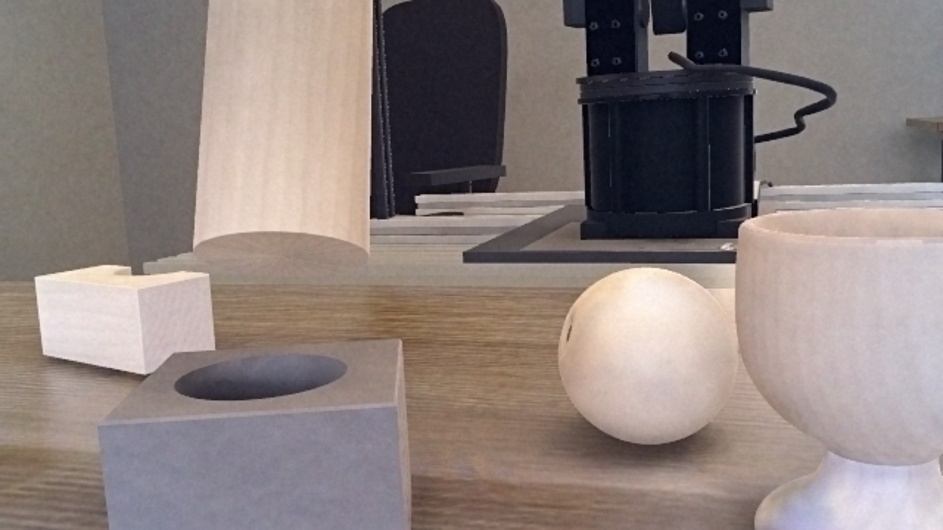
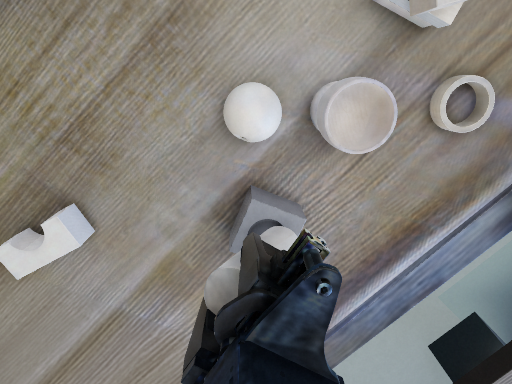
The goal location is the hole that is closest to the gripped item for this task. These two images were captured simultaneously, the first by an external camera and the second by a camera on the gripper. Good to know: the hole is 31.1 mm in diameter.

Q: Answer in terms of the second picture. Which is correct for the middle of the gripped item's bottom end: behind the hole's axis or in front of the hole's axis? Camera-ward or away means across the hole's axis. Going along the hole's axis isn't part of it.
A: in front

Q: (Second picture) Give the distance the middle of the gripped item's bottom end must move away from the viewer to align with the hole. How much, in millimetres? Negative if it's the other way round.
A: 2

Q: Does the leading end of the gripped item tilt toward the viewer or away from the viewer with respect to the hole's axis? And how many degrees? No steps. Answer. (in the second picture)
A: away, 16°

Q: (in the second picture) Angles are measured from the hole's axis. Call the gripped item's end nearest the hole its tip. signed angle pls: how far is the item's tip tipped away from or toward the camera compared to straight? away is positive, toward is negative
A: +16°

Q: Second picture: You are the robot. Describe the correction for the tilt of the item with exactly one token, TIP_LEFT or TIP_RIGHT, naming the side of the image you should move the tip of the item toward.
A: TIP_LEFT
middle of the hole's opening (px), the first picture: (262, 375)
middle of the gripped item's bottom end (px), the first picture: (282, 256)
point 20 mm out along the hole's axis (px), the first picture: (253, 267)
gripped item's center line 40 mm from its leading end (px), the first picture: (289, 48)
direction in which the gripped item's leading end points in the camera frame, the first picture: [0.02, 0.97, -0.25]
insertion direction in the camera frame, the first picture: [0.05, 0.99, 0.15]
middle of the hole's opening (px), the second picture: (267, 237)
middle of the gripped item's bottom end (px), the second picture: (279, 246)
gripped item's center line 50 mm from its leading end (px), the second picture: (259, 269)
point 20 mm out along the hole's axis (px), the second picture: (269, 249)
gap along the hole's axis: 23 mm
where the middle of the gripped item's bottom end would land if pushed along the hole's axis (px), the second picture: (276, 232)
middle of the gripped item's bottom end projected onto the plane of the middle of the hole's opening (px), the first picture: (292, 381)
